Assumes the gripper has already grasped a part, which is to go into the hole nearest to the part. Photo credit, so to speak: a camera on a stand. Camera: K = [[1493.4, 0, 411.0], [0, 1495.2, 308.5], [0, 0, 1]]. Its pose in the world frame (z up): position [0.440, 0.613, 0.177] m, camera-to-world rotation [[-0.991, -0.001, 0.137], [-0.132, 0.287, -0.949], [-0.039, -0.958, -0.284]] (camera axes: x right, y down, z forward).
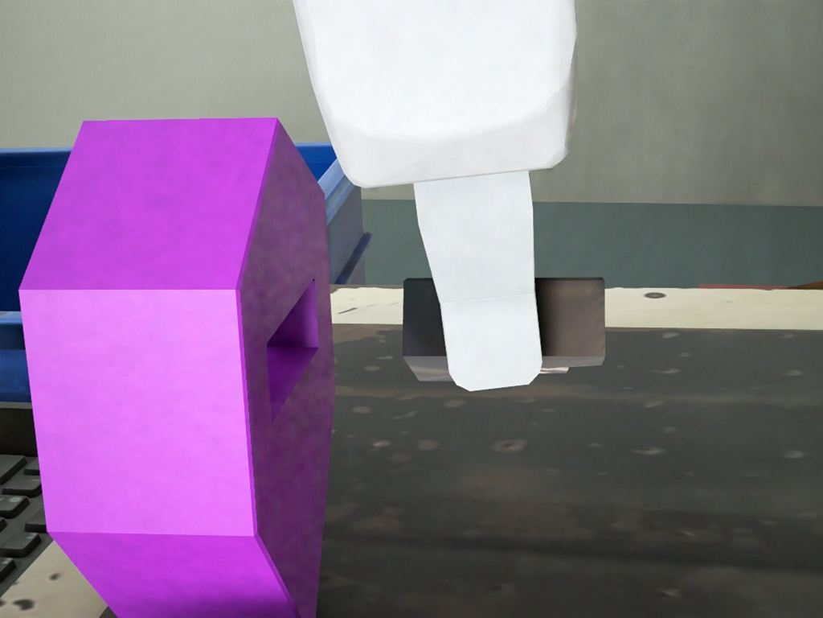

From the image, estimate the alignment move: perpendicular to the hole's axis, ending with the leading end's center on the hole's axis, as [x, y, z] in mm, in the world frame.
[0.0, 2.0, -2.4]
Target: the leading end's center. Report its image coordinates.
(411, 332)
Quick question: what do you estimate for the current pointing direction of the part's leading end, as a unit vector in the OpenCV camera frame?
[-1.00, 0.00, 0.08]
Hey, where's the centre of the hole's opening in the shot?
(294, 345)
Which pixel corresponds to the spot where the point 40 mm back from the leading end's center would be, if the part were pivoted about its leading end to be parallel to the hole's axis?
(597, 333)
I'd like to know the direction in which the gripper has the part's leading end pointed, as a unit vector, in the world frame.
[1.00, 0.06, 0.02]
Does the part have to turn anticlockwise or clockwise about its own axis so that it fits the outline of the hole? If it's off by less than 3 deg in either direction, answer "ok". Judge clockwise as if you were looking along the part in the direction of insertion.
anticlockwise
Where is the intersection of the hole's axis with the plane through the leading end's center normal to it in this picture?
(411, 346)
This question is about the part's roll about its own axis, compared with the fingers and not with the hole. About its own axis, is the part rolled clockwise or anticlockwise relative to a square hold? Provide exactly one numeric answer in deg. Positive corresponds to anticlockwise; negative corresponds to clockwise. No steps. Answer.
-19.8
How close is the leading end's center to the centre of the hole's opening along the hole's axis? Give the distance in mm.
25.7 mm
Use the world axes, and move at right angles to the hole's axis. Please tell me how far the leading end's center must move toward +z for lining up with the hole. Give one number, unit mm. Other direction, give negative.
-2.4
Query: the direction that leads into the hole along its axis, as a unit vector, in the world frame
[1.00, 0.00, 0.00]
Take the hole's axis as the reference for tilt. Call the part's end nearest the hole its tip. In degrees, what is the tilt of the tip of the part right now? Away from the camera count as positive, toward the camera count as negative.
-3.5°
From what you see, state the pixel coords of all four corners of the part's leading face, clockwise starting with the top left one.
(403, 277), (420, 312), (419, 380), (402, 356)
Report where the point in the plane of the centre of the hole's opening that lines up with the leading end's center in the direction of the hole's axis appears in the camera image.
(295, 332)
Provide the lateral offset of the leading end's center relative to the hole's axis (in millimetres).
3.1 mm
